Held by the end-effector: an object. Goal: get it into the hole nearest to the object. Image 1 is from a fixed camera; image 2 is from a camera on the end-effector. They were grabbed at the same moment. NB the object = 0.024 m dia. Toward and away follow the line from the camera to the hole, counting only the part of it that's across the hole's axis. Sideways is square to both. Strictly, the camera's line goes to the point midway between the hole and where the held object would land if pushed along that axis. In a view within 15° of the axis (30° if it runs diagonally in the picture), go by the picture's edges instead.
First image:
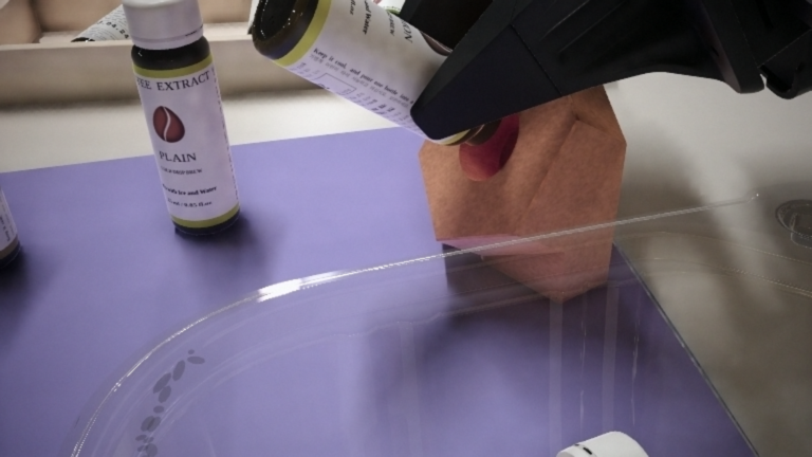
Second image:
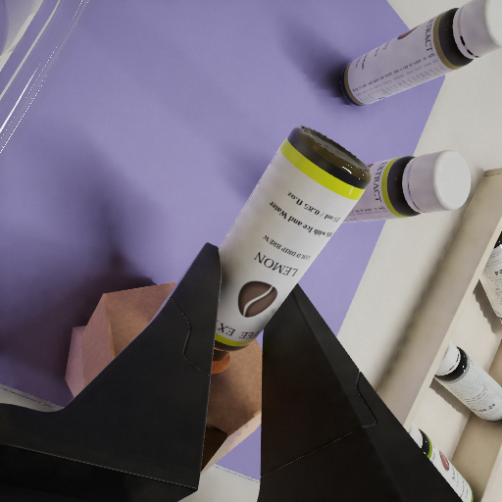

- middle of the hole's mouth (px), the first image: (488, 139)
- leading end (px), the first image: (481, 119)
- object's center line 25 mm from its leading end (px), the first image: (418, 84)
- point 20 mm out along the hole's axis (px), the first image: (435, 116)
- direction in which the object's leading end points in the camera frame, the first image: [0.73, 0.29, 0.62]
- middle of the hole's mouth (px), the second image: (196, 344)
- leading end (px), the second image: (206, 340)
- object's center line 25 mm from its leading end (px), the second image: (245, 282)
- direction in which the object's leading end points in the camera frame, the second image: [-0.49, 0.76, 0.42]
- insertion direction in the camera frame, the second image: [-0.51, 0.79, 0.34]
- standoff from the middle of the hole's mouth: 5.9 mm
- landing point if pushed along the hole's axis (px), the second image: (197, 354)
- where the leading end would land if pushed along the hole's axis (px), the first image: (497, 125)
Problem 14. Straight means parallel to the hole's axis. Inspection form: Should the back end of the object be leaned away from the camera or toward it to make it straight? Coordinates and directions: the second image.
The back end should be leaned 5° away from the camera.
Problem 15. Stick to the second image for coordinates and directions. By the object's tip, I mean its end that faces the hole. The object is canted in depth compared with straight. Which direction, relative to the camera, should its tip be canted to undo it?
Toward the camera
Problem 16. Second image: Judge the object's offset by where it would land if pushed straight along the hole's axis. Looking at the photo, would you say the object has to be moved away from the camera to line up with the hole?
Yes
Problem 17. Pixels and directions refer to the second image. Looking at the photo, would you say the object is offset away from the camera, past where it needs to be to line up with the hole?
No
